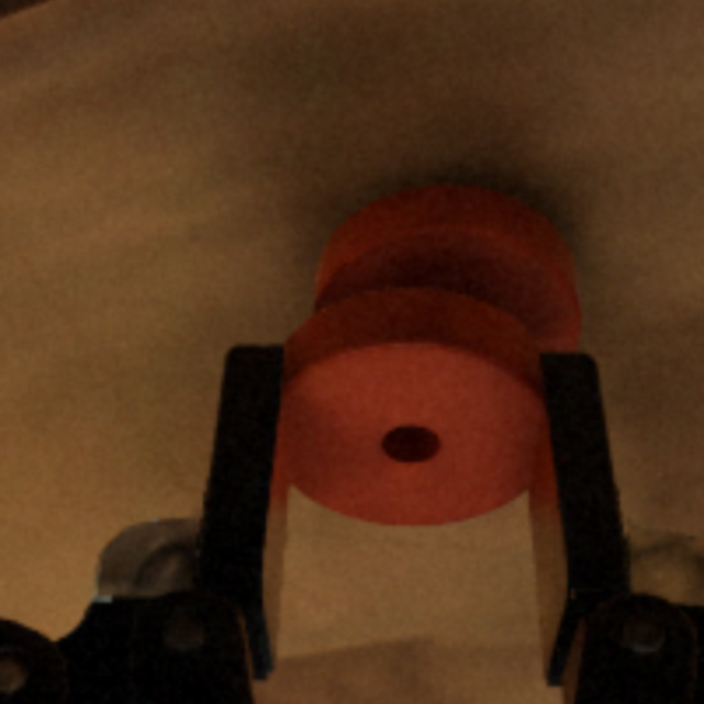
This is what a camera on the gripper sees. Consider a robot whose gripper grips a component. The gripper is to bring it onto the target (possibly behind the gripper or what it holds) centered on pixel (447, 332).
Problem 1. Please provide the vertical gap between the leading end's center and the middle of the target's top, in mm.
9.6
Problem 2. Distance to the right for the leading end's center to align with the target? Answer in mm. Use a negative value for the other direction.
4.7
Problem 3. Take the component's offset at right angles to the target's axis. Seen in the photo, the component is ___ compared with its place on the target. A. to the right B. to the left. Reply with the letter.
B
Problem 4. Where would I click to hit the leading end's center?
(412, 384)
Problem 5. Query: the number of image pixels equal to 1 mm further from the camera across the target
5.2
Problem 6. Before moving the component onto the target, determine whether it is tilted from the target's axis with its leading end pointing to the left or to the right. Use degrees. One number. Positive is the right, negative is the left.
0.0
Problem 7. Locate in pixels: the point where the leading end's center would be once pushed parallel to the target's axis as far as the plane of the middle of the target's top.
(412, 333)
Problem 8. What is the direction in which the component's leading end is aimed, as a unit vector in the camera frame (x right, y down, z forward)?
[0.03, -0.78, 0.62]
